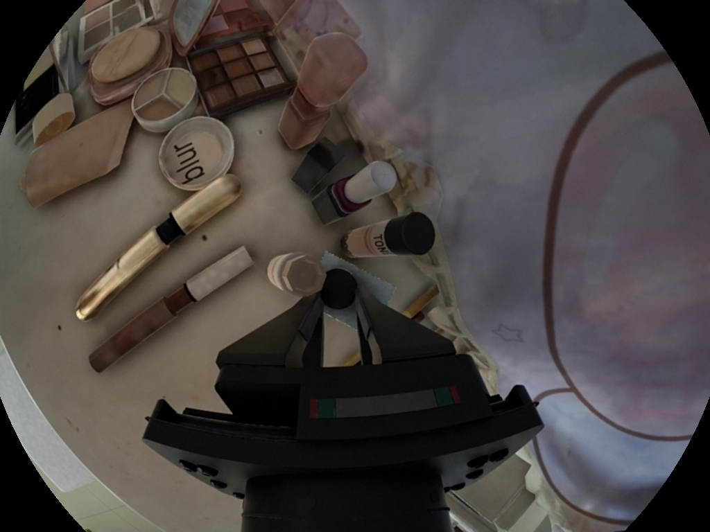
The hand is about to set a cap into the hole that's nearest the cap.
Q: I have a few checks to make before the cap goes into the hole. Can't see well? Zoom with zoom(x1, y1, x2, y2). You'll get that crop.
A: zoom(290, 240, 390, 340)
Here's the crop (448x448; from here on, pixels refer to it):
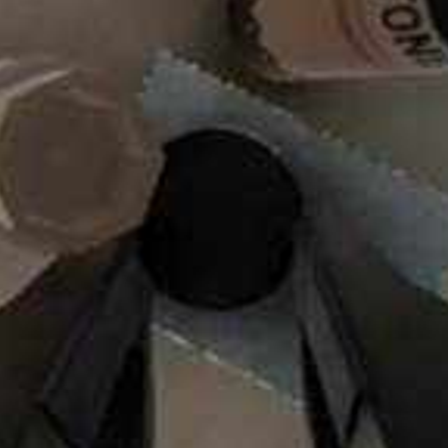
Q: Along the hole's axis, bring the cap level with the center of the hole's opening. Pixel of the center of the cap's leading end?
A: x=219, y=204
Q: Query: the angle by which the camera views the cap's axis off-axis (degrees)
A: 5°
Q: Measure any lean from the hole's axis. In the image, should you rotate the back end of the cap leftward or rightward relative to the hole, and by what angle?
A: Leftward, 4°
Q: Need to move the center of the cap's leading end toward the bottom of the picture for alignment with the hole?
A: yes
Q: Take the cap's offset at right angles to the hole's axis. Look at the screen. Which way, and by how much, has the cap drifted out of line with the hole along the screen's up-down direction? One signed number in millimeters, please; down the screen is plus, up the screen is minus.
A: -2.2 mm
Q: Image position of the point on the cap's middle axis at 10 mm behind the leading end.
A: x=215, y=211
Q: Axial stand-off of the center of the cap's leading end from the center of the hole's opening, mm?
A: Can't tell exactly when looking along the axis: probably 0 to 11 mm. A look from the side would help.
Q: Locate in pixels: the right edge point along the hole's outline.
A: x=297, y=221
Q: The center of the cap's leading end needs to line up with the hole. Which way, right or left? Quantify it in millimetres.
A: left, 0.5 mm
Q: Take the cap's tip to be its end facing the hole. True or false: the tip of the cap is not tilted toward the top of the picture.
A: False
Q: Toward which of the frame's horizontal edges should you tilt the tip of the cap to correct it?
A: Toward the bottom edge
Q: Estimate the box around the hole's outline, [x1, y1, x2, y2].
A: [135, 141, 297, 302]
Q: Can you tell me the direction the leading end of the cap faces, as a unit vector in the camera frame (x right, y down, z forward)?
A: [-0.03, -0.01, 1.00]
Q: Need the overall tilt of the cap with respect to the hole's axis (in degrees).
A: 8°
